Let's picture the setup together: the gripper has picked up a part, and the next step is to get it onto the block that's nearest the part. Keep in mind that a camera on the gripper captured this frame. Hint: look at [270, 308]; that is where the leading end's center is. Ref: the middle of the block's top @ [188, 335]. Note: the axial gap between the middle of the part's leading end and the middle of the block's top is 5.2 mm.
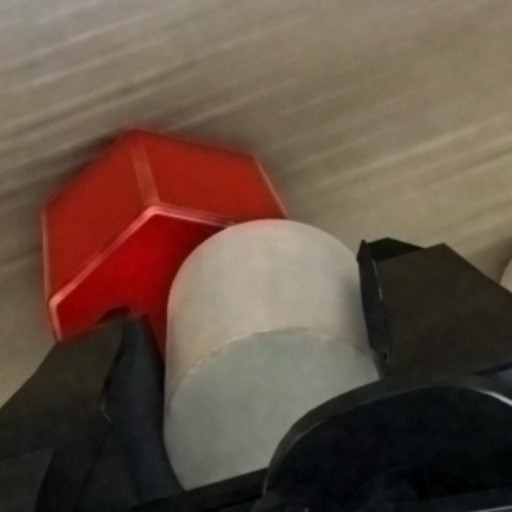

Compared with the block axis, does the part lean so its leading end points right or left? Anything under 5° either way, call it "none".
Right

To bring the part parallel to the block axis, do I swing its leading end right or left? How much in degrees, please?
Left, 9°

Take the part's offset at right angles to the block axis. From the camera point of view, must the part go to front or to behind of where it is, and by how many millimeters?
To behind, 2.3 mm

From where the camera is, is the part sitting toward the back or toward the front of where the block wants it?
front

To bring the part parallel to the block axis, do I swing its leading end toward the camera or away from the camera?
Away

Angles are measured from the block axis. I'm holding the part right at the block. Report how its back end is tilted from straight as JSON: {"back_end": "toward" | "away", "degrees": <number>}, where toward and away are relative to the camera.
{"back_end": "away", "degrees": 5}

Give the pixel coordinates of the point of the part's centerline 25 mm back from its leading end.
[280, 414]

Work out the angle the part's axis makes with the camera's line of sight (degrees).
31°

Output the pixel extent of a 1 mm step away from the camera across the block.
6.3

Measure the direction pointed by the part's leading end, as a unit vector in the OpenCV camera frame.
[-0.07, -0.33, 0.94]

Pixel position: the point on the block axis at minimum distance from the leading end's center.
[192, 351]

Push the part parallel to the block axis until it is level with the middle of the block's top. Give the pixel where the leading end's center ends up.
[264, 294]

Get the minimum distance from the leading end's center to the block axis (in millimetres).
12.6 mm
